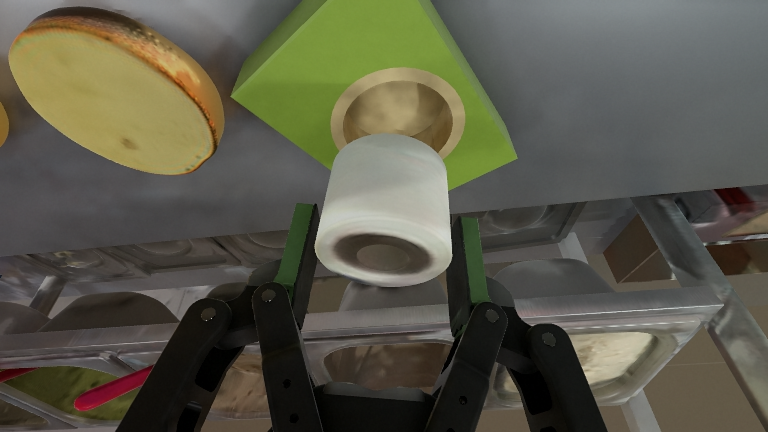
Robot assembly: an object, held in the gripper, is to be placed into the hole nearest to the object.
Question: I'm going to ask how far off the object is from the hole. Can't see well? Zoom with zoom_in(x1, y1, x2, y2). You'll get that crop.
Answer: zoom_in(250, 30, 510, 290)
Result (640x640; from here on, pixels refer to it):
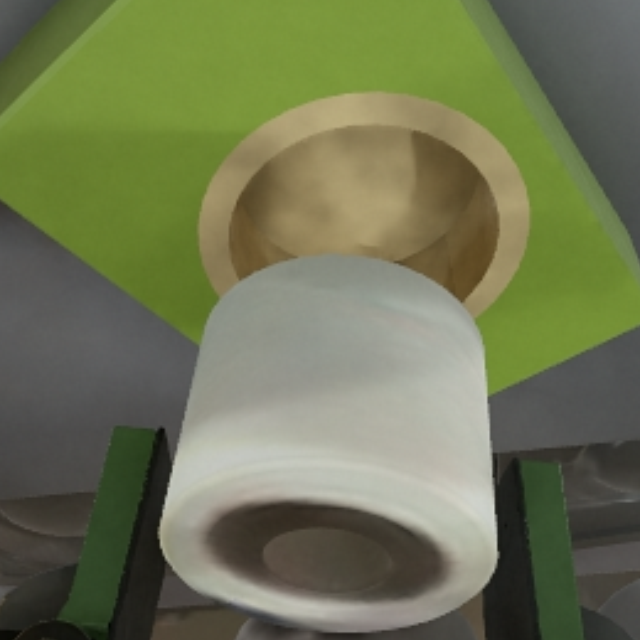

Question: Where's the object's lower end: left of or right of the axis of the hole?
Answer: left

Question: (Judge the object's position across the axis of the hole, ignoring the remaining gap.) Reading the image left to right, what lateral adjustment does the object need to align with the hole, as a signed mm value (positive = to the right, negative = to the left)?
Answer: +6.4 mm

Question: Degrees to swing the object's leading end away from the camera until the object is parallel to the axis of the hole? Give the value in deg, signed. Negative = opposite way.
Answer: -2

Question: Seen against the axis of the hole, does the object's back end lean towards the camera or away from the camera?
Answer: towards

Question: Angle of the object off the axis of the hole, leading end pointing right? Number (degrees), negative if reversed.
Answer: 5

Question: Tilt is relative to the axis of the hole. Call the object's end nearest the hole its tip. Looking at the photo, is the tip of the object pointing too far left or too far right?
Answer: It's pointing too far right.

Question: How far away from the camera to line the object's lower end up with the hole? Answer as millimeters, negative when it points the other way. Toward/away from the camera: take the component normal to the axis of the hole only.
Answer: 1.0

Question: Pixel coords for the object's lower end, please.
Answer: [342, 363]

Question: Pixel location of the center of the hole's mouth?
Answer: [363, 247]

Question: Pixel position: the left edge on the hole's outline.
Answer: [230, 257]

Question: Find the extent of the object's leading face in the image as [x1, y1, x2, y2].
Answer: [202, 251, 483, 448]

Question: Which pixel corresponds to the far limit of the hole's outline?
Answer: [368, 340]

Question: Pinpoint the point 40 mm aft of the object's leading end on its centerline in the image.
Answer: [329, 529]

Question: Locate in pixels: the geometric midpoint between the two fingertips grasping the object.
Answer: [334, 462]

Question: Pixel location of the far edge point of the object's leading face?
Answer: [349, 448]

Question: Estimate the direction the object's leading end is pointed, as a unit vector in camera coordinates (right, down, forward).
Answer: [0.07, -0.80, 0.60]

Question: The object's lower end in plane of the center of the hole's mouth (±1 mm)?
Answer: no

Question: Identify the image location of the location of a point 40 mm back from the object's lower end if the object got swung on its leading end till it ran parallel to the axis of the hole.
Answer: [351, 532]

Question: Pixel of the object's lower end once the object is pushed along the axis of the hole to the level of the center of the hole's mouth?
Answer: [335, 245]
